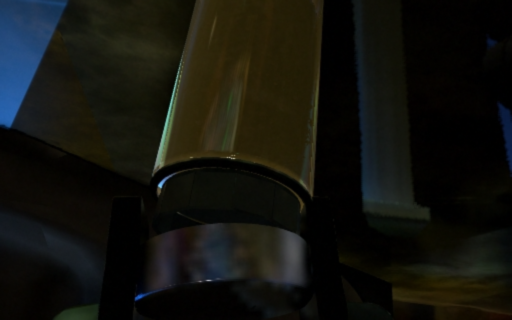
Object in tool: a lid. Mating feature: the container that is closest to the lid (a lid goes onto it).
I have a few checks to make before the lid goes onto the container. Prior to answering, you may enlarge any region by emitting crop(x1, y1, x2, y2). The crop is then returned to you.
crop(30, 20, 330, 320)
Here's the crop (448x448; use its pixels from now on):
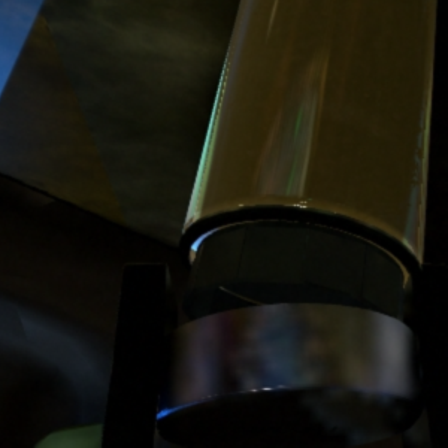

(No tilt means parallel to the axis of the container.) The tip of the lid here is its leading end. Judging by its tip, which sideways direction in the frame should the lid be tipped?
Right

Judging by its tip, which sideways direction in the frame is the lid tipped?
Left

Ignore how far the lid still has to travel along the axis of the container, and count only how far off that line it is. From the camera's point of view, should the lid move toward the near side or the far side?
Toward the near side.

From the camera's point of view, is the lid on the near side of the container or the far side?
The far side.

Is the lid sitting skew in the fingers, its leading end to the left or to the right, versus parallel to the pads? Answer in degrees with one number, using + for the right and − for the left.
-0.2
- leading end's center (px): (288, 352)
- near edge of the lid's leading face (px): (295, 302)
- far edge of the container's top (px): (286, 360)
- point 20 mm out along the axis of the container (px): (273, 445)
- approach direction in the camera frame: [0.11, -0.86, 0.51]
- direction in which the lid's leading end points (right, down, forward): [-0.06, -0.87, 0.50]
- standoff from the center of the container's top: 4.1 mm
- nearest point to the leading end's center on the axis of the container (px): (288, 348)
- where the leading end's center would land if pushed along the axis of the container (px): (291, 329)
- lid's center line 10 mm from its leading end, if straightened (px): (279, 410)
